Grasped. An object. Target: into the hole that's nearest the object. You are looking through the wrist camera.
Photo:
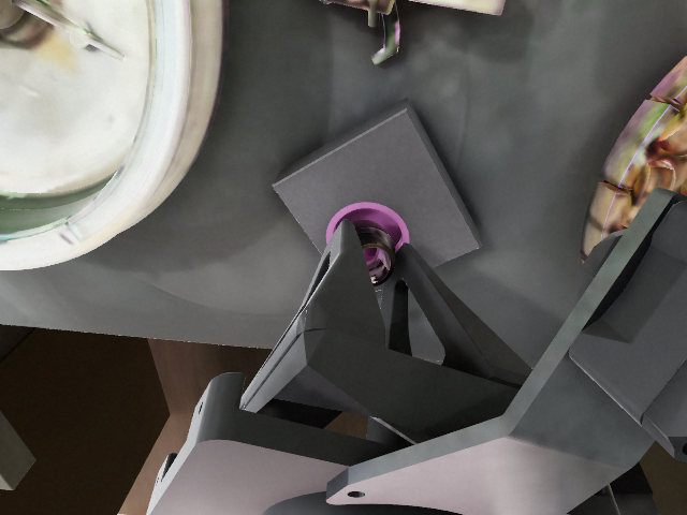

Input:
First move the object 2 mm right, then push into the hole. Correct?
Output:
No. Tilt the object's back end 15° left and 12° away from the camera, pivoting on its leading end. Then make that move, and push it straight in.
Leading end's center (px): (361, 247)
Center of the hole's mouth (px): (367, 240)
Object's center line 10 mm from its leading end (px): (366, 256)
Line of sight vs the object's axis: 24°
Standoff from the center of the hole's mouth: 6 mm
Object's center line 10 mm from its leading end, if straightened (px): (359, 260)
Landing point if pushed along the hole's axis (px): (362, 240)
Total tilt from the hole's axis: 19°
